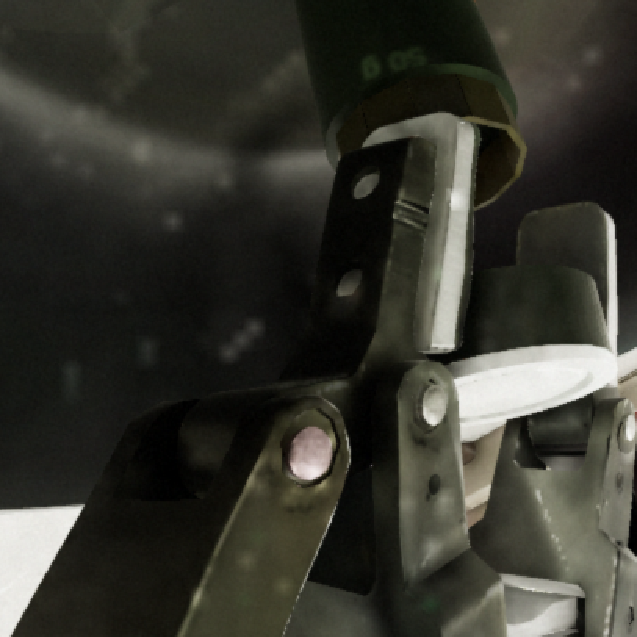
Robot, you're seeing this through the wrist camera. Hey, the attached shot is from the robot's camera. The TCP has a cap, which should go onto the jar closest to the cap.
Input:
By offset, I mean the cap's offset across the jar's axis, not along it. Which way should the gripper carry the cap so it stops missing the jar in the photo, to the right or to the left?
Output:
It should carry it to the left.

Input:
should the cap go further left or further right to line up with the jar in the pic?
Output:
further left

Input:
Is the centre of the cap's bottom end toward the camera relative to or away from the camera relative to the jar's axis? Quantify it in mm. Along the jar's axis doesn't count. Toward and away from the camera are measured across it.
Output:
2.4 mm away

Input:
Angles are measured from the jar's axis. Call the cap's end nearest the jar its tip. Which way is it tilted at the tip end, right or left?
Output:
right

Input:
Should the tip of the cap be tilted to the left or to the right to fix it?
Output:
The tip should be tilted to the left.

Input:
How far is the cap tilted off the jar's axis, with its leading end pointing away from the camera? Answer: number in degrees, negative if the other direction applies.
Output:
-2.8
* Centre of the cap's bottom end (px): (487, 313)
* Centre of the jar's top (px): (440, 178)
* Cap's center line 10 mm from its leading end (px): (497, 369)
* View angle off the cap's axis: 71.0°
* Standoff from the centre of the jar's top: 28.8 mm
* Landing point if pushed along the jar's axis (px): (445, 183)
